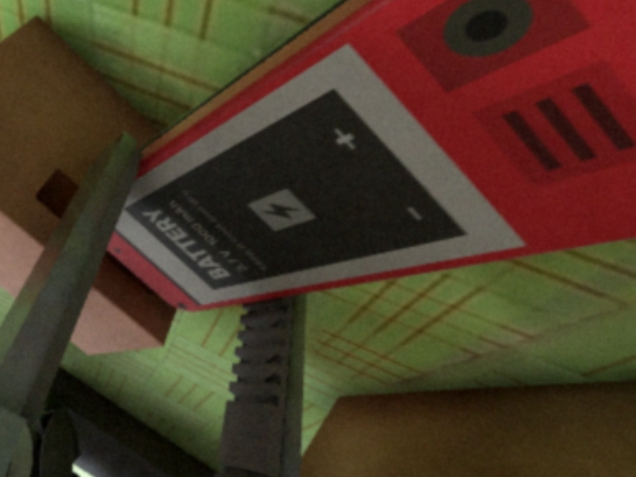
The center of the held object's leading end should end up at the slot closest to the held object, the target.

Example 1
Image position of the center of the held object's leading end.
[133, 251]
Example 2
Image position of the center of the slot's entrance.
[105, 233]
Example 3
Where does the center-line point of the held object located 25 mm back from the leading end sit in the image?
[189, 228]
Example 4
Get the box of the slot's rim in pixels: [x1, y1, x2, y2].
[33, 167, 168, 299]
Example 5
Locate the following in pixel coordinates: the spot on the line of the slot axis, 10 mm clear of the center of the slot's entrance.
[125, 223]
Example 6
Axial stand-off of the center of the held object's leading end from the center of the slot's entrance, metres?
0.0022 m
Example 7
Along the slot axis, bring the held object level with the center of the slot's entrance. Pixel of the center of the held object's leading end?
[129, 253]
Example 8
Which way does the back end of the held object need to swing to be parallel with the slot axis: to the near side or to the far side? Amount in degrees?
2° to the far side
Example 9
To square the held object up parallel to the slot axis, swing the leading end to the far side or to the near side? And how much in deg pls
2° to the near side
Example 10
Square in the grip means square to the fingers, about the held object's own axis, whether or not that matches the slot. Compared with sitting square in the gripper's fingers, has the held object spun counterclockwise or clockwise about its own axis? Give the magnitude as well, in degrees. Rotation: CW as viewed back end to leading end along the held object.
9° clockwise
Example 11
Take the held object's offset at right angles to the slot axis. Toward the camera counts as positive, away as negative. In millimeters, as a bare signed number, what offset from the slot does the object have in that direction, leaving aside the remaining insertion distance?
-4.8
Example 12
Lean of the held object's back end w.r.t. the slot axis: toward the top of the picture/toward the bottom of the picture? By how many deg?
0°
